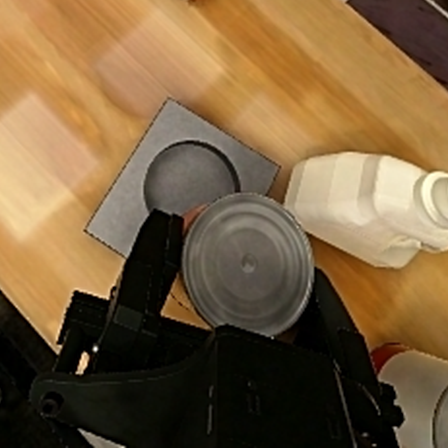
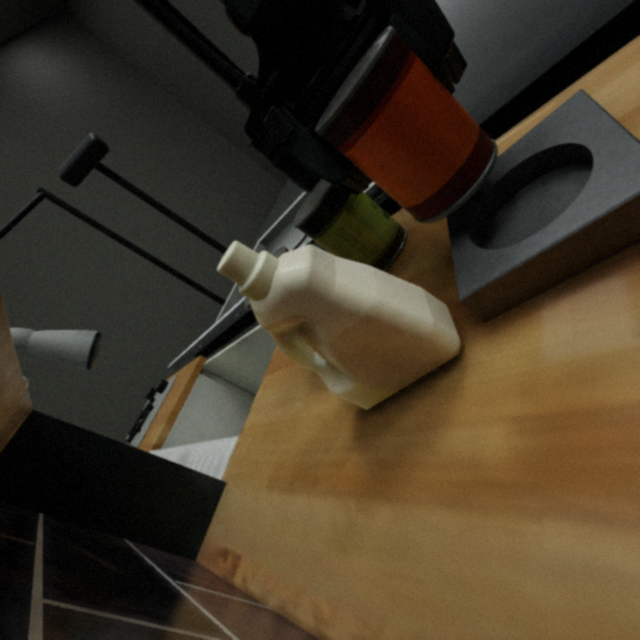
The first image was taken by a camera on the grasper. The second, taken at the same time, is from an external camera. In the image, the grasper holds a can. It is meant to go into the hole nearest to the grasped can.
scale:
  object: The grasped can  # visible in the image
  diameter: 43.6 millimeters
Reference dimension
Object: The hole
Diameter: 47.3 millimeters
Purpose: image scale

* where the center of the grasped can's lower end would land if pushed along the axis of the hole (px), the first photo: [203, 257]
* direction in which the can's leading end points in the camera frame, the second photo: [0.78, 0.51, 0.37]
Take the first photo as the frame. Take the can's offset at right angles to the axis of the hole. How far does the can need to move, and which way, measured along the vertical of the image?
30.1 mm toward the top
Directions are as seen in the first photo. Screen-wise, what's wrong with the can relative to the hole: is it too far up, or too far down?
It's too far down on the screen.
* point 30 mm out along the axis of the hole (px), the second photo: [473, 142]
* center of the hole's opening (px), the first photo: [192, 189]
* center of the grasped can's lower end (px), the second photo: [453, 183]
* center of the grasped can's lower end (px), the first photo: [208, 258]
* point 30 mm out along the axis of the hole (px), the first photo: [205, 182]
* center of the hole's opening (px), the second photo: [522, 197]
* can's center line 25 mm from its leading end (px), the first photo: [222, 260]
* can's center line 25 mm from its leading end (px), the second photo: [414, 145]
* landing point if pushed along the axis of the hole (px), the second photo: [470, 200]
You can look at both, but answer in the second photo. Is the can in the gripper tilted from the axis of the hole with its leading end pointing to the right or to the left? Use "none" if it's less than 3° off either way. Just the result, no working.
none
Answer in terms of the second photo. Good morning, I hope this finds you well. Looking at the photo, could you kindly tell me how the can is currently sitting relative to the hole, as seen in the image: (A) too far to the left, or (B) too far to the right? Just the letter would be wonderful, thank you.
A
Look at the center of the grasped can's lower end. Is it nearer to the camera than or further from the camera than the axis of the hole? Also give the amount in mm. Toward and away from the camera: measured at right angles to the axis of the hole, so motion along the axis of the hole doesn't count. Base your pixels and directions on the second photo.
26.8 mm further
